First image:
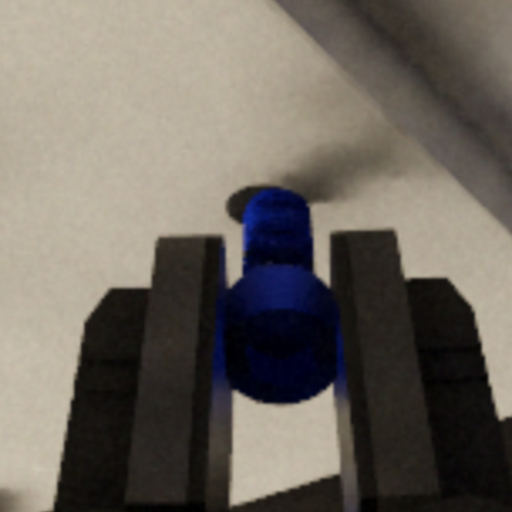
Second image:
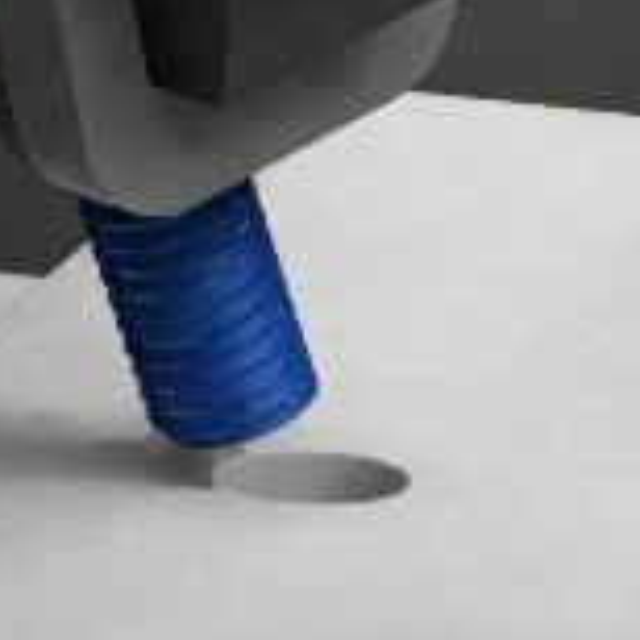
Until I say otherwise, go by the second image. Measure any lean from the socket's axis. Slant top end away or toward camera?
away

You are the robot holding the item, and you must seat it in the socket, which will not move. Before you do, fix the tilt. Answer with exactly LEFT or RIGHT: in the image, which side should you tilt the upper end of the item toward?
RIGHT

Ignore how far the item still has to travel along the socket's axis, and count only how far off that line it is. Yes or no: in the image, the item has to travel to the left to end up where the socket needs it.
No
